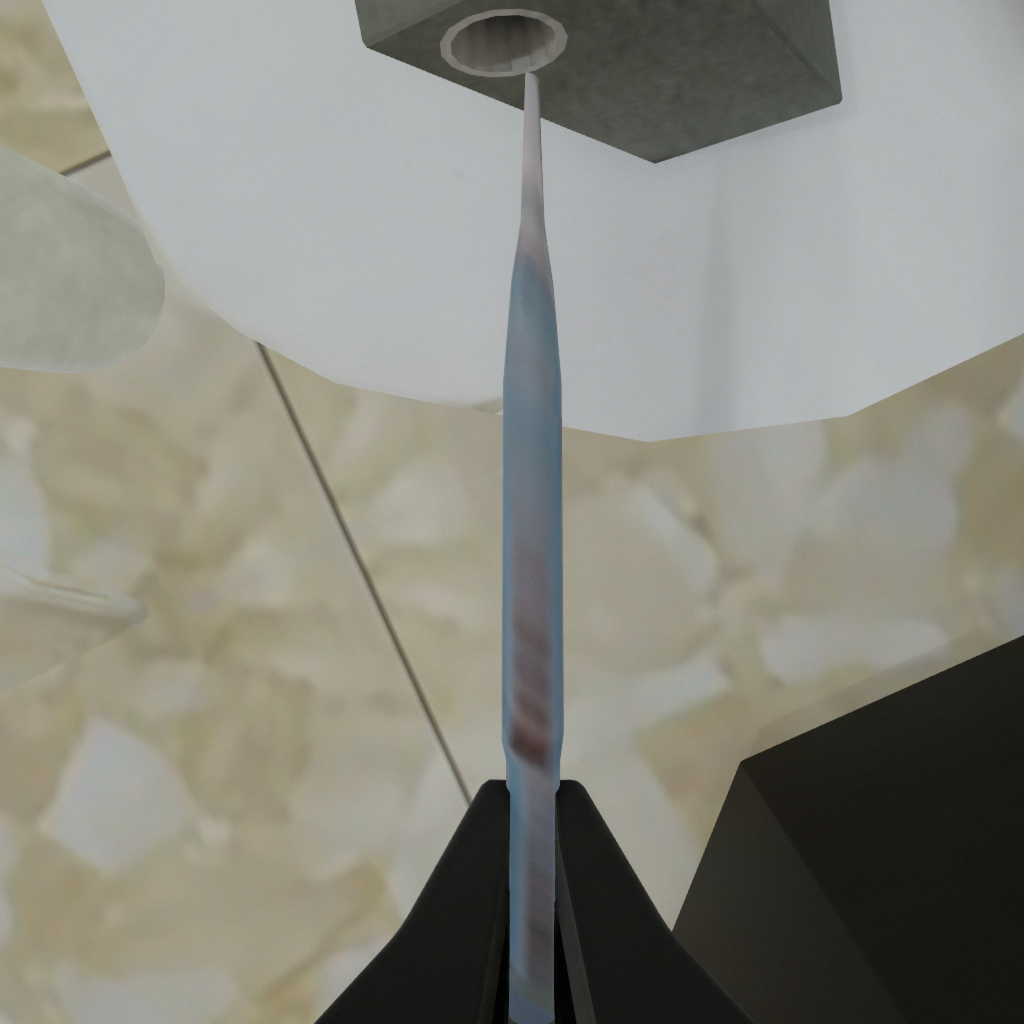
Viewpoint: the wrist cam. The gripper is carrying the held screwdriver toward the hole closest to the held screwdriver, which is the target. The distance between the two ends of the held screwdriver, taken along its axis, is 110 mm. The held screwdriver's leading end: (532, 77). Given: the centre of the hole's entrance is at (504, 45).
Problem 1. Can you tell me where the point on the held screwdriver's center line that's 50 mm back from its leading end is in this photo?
(531, 546)
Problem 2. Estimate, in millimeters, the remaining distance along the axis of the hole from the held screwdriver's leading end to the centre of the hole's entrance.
4.2 mm
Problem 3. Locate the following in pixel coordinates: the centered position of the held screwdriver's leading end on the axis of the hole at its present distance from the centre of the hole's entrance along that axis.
(511, 86)
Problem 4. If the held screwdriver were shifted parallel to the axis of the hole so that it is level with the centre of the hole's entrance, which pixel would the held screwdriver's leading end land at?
(524, 35)
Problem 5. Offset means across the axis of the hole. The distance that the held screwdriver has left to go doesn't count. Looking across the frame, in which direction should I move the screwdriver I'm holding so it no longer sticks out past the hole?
To the left.
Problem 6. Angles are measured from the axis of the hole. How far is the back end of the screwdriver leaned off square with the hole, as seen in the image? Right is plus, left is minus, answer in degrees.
-10°
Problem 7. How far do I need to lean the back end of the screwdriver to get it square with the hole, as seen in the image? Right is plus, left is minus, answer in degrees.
10°
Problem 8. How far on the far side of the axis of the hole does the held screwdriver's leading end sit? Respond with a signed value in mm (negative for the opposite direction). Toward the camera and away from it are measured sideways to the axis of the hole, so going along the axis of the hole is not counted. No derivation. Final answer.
-1.4
